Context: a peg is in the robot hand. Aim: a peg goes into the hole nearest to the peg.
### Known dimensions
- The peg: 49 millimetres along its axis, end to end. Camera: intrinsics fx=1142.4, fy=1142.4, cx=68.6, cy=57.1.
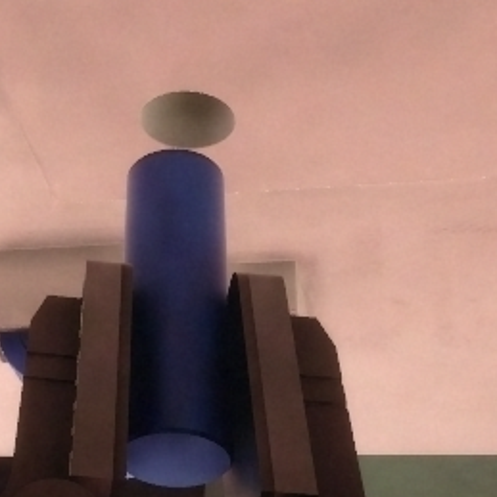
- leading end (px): (175, 178)
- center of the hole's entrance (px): (187, 121)
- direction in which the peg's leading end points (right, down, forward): [0.07, -0.69, 0.72]
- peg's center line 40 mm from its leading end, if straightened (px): (164, 411)
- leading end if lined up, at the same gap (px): (183, 205)
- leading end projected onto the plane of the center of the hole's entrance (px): (179, 93)
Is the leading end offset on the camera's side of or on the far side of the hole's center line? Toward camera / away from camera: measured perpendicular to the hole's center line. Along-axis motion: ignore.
camera's side
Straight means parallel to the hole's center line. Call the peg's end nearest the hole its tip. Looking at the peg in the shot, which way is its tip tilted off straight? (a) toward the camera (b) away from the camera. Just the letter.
b
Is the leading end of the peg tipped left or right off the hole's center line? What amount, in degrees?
left, 2°
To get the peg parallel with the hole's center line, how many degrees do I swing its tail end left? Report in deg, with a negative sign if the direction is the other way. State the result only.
2
